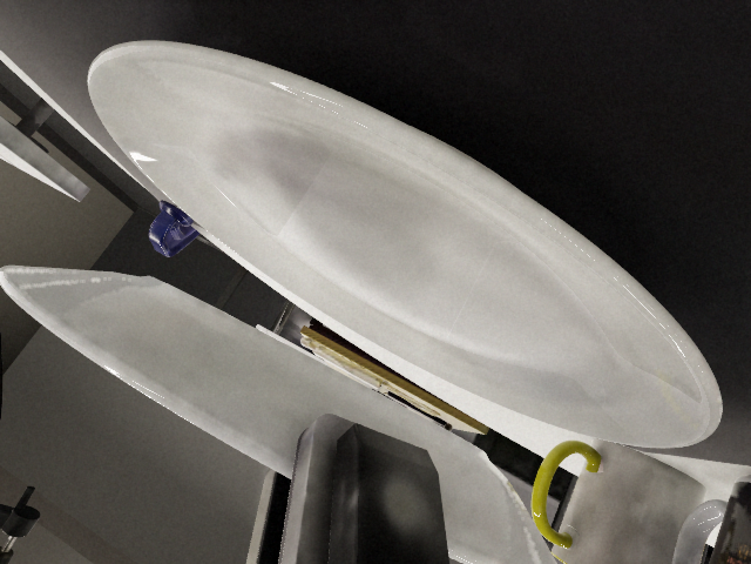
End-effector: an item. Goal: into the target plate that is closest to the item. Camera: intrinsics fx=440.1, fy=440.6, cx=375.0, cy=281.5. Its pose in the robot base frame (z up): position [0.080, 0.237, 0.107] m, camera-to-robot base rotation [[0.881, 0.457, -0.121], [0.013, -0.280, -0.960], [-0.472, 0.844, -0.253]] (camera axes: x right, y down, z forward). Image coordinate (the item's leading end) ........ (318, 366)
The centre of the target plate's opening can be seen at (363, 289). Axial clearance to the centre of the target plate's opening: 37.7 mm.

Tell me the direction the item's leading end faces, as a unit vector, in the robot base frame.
[-0.02, 0.02, -1.00]
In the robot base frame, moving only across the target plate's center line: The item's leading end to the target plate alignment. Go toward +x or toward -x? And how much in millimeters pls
2.0 mm -x
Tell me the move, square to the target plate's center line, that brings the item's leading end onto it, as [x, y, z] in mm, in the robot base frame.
[-2.0, -16.9, 0.0]
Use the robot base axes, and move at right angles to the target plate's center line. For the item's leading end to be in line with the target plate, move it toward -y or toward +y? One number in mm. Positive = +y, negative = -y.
-16.9
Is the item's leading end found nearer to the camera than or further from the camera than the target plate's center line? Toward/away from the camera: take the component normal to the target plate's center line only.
Nearer
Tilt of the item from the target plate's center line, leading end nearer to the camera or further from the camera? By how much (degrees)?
1° nearer
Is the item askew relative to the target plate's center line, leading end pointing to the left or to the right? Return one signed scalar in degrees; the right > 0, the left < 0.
-2
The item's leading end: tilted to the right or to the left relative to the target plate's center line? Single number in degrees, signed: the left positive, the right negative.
2
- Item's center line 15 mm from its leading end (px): (298, 403)
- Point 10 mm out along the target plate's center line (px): (351, 309)
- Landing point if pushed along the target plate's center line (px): (366, 280)
